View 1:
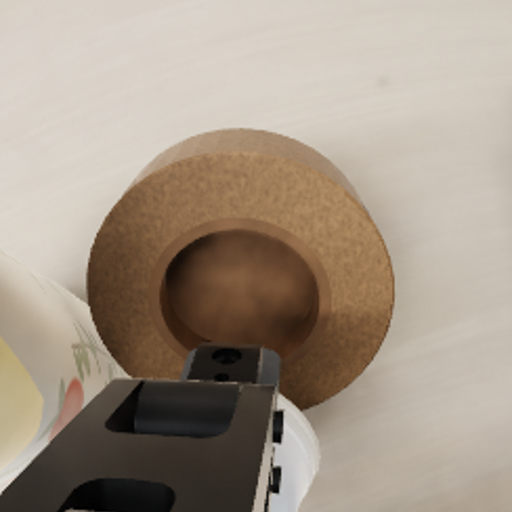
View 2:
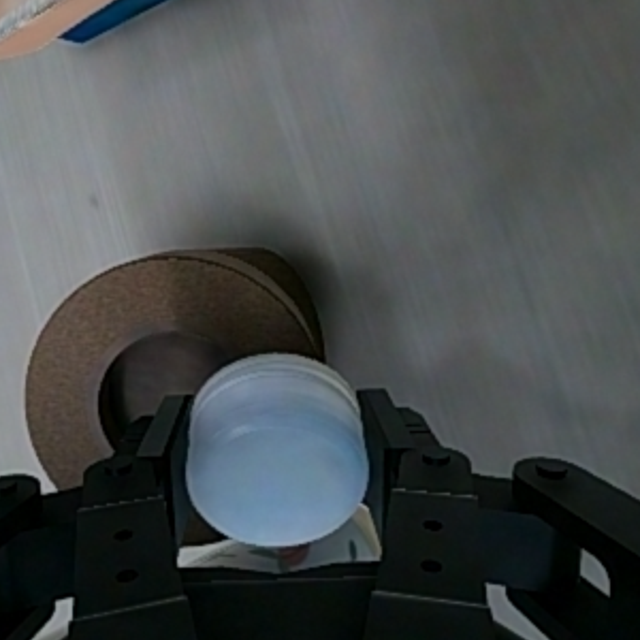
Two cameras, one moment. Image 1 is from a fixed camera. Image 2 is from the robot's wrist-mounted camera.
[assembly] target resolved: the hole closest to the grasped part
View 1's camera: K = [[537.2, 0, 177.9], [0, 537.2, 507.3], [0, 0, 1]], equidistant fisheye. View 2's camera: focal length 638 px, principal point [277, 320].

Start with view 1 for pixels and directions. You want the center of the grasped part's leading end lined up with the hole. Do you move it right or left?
left
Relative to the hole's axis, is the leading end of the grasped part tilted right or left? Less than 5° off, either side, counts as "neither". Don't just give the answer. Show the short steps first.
Leading end at [246, 440]
10 mm back along its center line: [232, 465]
If it were straight, that would be at [245, 466]
The difference has a component of 13.0 px left
At about 3.92 px/mm, that's 13.0 / 3.92 = 3.3 mm
Its back end leans asin(3.3 / 10) = 19° that way, so its leading end points right
Answer: right
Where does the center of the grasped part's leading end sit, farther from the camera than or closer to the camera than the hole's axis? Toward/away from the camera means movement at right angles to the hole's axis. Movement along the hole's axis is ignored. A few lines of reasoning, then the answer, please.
View 1: leading end at [246, 440], hole at [239, 303]
View 2: leading end at [275, 425], hole at [175, 407]
Let g be the gap along the axis, d the offset away from view 1's camera, and s the offset to the right in view 1
s ≈ 3.9 mm
In view 1 it looks 36.0 mm out along the axis: 0.47 g + 0.88 d - 0.02 s = 36.0
In view 2 it looks -6.8 mm out along the axis: 0.32 g - 0.41 d - 0.85 s = -6.8
Solving: g = 24.7 mm, d = 27.8 mm
Answer: farther
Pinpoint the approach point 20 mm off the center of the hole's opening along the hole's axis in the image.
[236, 342]
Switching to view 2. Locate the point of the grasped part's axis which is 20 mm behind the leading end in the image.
[277, 483]
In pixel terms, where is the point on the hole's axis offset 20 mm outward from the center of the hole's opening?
[163, 431]
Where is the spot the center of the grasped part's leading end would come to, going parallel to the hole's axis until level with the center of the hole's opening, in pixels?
[275, 396]
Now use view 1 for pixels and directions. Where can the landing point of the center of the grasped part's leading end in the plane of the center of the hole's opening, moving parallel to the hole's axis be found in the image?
[248, 385]
